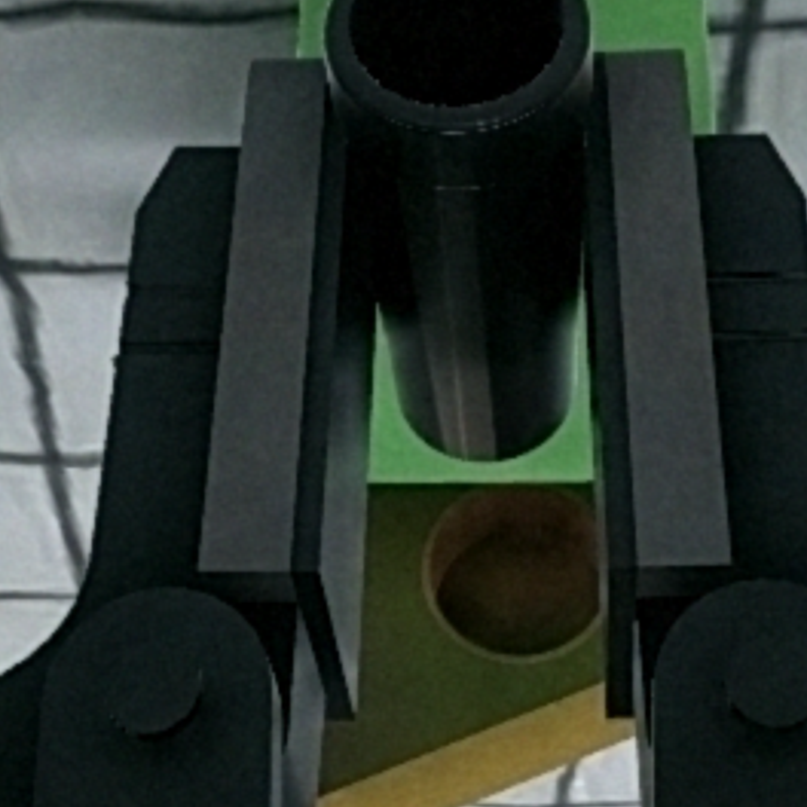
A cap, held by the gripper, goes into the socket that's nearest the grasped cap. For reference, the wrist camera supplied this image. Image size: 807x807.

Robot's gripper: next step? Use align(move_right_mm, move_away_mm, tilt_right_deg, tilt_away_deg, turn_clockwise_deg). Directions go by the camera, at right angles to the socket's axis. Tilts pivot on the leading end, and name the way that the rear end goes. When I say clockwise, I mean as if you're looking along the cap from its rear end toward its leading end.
align(1.9, 4.3, 0, -2, 0)

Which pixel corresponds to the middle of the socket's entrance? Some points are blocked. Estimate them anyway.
(519, 568)

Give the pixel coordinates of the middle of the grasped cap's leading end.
(486, 385)

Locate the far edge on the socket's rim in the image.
(514, 484)

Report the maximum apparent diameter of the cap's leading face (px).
181 px

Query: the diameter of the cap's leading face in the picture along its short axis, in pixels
157 px

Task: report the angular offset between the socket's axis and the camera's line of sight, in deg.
23°

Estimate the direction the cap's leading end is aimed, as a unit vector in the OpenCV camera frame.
[0.05, 0.61, 0.79]

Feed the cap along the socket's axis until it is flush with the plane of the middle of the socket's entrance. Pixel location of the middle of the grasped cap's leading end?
(501, 612)

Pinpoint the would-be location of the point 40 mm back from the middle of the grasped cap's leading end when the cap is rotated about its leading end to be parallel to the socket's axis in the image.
(465, 76)

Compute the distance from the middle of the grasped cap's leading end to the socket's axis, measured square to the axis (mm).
5 mm
